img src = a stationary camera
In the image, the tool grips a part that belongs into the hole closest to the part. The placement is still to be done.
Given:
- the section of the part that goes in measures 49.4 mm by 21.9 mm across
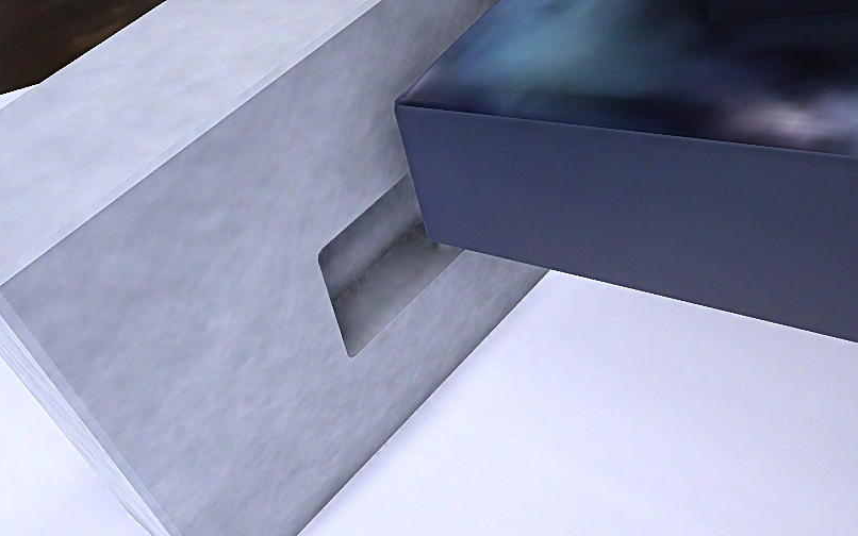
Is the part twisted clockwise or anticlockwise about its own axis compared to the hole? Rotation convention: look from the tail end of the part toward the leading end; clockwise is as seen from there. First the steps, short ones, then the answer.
Across its leading end, its midline runs from [484, 8] to [507, 146]
Matched to the hole, that would run from [482, 9] to [508, 145]
So it's rolled about 2° clockwise
So: clockwise
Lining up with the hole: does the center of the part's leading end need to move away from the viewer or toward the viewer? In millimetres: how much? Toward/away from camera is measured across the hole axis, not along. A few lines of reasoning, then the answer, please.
Leading end at [496, 81], hole at [441, 212]
Gap along the axis ≈ 5.3 mm
Pushed straight in, it lands at [466, 73]
Its miss has a component of 24.8 px toward the viewer
Scale that way ≈ 3.52 px/mm
Offset = 24.8 / 3.52 = 7.0 mm
So: 7.0 mm away
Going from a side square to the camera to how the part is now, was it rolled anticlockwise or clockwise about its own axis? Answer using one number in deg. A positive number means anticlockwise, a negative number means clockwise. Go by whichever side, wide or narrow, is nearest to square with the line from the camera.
31
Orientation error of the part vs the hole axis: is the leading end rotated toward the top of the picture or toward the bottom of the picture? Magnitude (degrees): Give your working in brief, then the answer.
Leading end at [496, 81]
30 mm back along its center line: [713, 94]
If it were straight, that would be at [696, 138]
The difference has a component of 47.8 px toward the top of the picture
At about 8.8 px/mm, that's 47.8 / 8.8 = 5.4 mm
Its tail end leans asin(5.4 / 30) = 10° that way, so its leading end points toward the bottom of the picture
So: 10° down
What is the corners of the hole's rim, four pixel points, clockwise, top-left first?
[315, 254], [532, 63], [536, 180], [349, 361]
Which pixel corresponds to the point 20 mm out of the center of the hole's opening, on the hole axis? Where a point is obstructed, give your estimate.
[547, 256]
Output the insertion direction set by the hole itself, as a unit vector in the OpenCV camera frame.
[-0.70, -0.42, 0.58]
